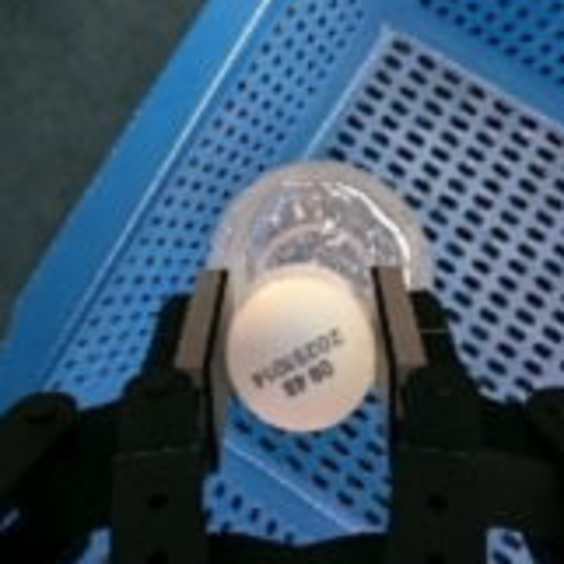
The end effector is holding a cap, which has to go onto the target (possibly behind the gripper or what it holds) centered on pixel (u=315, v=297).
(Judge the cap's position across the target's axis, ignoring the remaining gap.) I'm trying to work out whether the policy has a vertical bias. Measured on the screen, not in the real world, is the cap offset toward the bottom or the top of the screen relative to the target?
Bottom
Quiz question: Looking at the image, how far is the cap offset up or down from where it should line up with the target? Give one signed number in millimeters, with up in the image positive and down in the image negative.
-7.4 mm
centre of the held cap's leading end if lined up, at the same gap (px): (315, 301)
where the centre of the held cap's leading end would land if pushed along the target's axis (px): (302, 332)
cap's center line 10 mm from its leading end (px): (300, 348)
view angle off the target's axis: 7.7 degrees
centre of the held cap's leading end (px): (301, 338)
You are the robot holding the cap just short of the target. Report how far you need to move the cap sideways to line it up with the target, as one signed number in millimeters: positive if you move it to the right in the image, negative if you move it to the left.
+2.9 mm
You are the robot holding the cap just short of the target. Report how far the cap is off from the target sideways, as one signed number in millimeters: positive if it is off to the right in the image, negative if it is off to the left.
-2.9 mm
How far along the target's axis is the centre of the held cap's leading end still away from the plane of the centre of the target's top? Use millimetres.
Hard to tell from nearly end-on: about 1 to 22 mm. A side view would settle it.
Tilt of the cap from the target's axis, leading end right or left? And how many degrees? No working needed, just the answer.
0.5 degrees left
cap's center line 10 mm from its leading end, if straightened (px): (300, 348)
